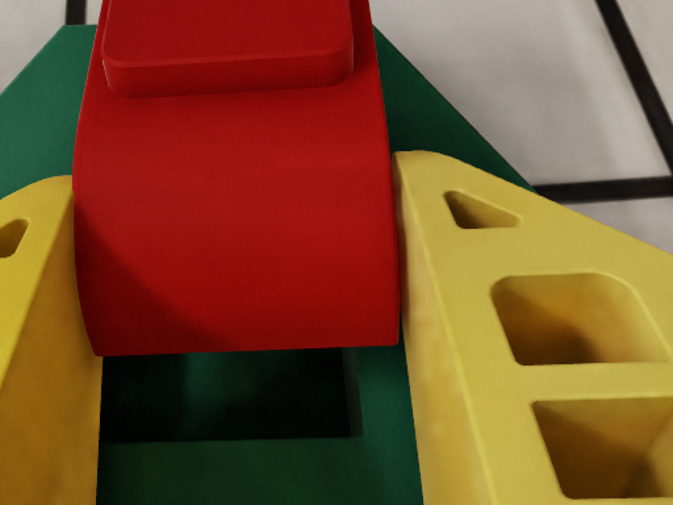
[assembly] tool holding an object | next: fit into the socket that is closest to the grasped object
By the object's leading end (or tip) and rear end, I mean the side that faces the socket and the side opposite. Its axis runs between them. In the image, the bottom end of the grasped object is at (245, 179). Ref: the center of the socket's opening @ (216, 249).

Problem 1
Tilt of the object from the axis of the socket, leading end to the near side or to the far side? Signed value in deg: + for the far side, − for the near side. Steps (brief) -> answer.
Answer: If it were straight, the object would be seen about 34° from end-on
It's seen about 43° from end-on
Its rear end leans 43 - 34 = 9° to the far side, so its leading end points to the near side
Answer: -9

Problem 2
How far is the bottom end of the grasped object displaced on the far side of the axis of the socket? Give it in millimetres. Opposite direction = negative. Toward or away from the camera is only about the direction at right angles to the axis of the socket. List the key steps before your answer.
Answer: Leading end at (245, 179), socket at (216, 249)
Gap along the axis ≈ 11.3 mm
Pushed straight in, it lands at (246, 228)
Its miss has a component of 20.3 px to the far side
Scale that way ≈ 6.69 px/mm
Offset = 20.3 / 6.69 = 3.0 mm
Answer: 3.0

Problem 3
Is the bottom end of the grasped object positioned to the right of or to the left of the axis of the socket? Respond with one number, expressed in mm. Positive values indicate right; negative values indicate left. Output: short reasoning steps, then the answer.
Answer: Leading end at (245, 179), socket at (216, 249)
Gap along the axis ≈ 11.3 mm
Pushed straight in, it lands at (246, 228)
Its miss has a component of 31.3 px right
Scale that way ≈ 7.68 px/mm
Offset = 31.3 / 7.68 = 4.1 mm
Answer: 4.1

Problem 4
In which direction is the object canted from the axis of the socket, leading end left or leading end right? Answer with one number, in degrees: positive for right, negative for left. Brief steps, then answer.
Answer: Leading end at (245, 179)
20 mm back along its center line: (229, 55)
If it were straight, that would be at (244, 72)
The difference has a component of 14.0 px left
At about 9.29 px/mm, that's 14.0 / 9.29 = 1.5 mm
Its rear end leans asin(1.5 / 20) = 4° that way, so its leading end points right
Answer: 4

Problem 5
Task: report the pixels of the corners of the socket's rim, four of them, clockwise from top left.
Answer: (102, 105), (327, 99), (364, 437), (72, 444)

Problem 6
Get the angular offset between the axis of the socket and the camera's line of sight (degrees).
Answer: 30°

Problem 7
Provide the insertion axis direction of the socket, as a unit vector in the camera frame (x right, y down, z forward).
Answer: [0.02, 0.65, 0.76]

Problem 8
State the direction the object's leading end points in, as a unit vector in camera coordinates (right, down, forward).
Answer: [0.10, 0.75, 0.65]

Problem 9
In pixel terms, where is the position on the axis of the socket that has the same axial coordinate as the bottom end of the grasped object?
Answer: (213, 201)
